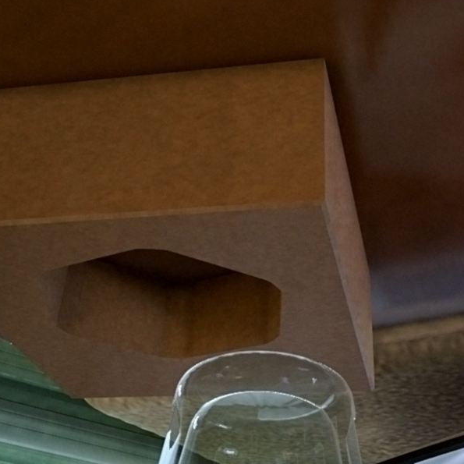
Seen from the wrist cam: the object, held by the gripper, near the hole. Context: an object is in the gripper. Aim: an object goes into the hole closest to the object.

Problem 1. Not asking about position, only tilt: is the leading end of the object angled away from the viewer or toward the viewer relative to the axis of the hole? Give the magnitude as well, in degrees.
6° away
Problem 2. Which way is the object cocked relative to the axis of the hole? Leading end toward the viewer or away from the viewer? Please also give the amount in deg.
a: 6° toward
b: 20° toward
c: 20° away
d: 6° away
d
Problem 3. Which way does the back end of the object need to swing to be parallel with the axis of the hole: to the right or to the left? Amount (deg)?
1° right
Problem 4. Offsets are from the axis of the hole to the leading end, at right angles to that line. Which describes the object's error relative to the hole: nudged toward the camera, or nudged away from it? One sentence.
It's nudged away from the camera.
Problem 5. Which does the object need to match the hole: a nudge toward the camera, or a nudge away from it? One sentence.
It needs a nudge toward the camera.
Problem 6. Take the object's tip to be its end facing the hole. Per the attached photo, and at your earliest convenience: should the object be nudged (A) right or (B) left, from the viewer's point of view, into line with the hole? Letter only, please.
B
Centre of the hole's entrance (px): [163, 310]
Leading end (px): [264, 389]
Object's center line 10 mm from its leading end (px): [262, 437]
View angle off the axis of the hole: 67°
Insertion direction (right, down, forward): [0.04, -0.78, 0.63]
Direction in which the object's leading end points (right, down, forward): [0.04, -0.70, 0.71]
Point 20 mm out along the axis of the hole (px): [148, 426]
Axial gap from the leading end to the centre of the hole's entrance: 2 mm
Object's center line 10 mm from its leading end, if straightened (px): [262, 439]
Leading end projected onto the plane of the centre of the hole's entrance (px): [265, 378]
